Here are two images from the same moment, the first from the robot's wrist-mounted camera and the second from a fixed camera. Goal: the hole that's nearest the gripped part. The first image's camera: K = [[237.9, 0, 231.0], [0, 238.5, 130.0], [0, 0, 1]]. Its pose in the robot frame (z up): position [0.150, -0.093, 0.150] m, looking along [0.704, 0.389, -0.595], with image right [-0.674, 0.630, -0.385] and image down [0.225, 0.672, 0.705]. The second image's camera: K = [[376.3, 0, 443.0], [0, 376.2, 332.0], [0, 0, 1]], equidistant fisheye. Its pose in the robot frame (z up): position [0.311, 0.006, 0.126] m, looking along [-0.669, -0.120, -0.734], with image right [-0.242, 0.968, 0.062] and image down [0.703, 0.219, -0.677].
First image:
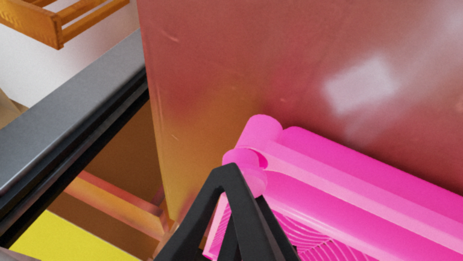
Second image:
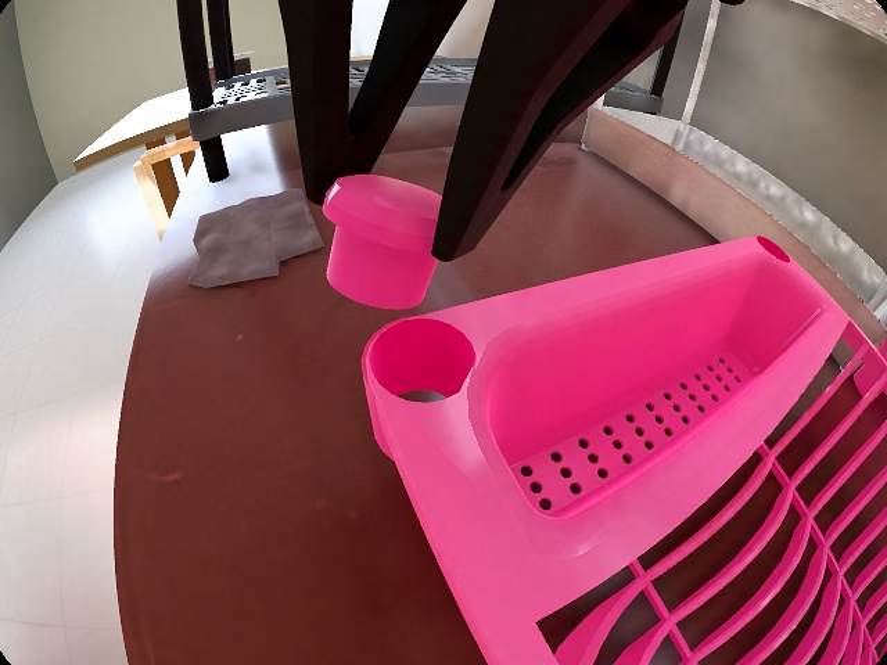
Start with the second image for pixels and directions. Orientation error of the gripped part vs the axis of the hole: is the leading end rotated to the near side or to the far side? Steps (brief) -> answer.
If it were straight, the gripped part would be seen about 50° from end-on
It's seen about 66° from end-on
Its back end leans 66 - 50 = 16° to the far side, so its leading end points to the near side
So: near side

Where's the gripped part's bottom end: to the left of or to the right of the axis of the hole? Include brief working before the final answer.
Leading end at [375, 282], hole at [423, 356]
Gap along the axis ≈ 12.2 mm
Pushed straight in, it lands at [378, 321]
Its miss has a component of 42.9 px left
Scale that way ≈ 4.31 px/mm
Offset = 42.9 / 4.31 = 10.0 mm
So: left

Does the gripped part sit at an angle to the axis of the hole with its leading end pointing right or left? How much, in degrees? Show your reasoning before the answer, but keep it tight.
Leading end at [375, 282]
20 mm back along its center line: [401, 196]
If it were straight, that would be at [370, 201]
The difference has a component of 30.6 px right
At about 5.16 px/mm, that's 30.6 / 5.16 = 5.9 mm
Its back end leans asin(5.9 / 20) = 17° that way, so its leading end points left
So: 17 degrees left

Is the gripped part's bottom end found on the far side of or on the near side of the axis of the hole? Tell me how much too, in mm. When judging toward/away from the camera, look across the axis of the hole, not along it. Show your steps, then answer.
The second image: leading end at [375, 282], hole at [423, 356]
The first image: leading end at [240, 159], hole at [251, 159]
Let g be the gap along the axis, d the offset away from the second image's camera, and s the offset to the right in the second image
s ≈ -10.0 mm
In the second image it looks 15.8 mm out along the axis: 0.63 g + 0.77 d + 0.07 s = 15.8
In the first image it looks 2.8 mm out along the axis: 0.84 g - 0.51 d + 0.16 s = 2.8
Solving: g = 12.2 mm, d = 11.5 mm
So: 11.5 mm to the far side
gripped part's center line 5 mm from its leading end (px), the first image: [240, 166]
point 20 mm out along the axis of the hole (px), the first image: [240, 183]
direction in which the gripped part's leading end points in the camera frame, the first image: [0.01, -0.70, 0.71]
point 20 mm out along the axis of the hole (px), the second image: [425, 288]
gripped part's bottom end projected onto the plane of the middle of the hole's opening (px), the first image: [247, 145]

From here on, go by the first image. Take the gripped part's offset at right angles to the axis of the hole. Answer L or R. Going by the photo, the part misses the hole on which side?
L

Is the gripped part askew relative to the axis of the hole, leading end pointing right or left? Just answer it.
left

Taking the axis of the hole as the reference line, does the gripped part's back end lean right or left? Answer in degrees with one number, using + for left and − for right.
-21
